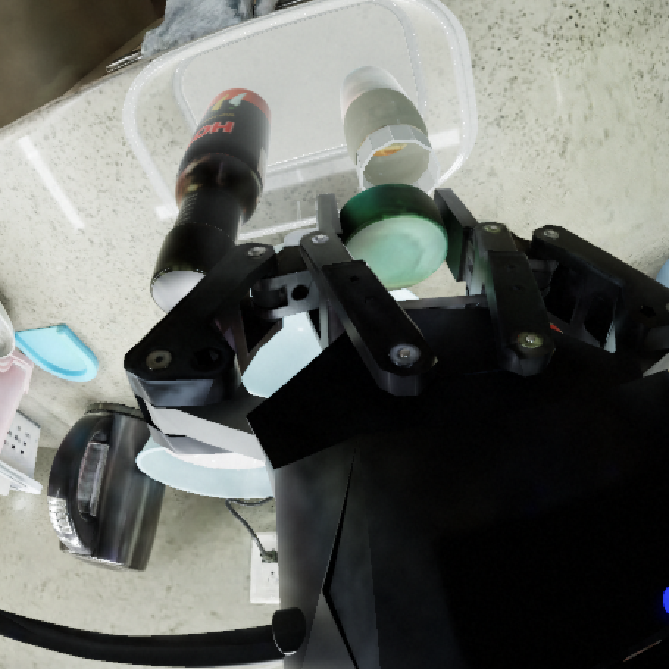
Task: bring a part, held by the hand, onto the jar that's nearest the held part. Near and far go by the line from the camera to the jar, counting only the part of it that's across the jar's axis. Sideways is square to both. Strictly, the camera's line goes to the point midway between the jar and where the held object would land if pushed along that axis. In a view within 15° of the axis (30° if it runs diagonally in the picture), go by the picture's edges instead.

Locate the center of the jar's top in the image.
(400, 175)
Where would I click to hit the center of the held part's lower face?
(386, 225)
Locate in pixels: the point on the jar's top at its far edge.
(409, 207)
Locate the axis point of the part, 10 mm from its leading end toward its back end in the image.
(390, 242)
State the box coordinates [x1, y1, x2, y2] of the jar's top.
[359, 139, 440, 209]
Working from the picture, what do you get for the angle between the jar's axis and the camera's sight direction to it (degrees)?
34.6°
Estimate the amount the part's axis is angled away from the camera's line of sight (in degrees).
43.2°
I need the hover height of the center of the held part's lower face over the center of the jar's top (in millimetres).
27.2 mm
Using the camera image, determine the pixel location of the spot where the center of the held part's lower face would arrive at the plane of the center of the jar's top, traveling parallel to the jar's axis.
(376, 186)
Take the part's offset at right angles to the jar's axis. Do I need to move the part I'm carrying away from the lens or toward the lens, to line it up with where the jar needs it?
I need to move it toward the lens.
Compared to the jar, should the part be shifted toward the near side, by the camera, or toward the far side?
Toward the near side, 1.5 mm.
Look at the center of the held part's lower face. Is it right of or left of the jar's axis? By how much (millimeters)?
Left, 11.6 mm
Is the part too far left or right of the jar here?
left
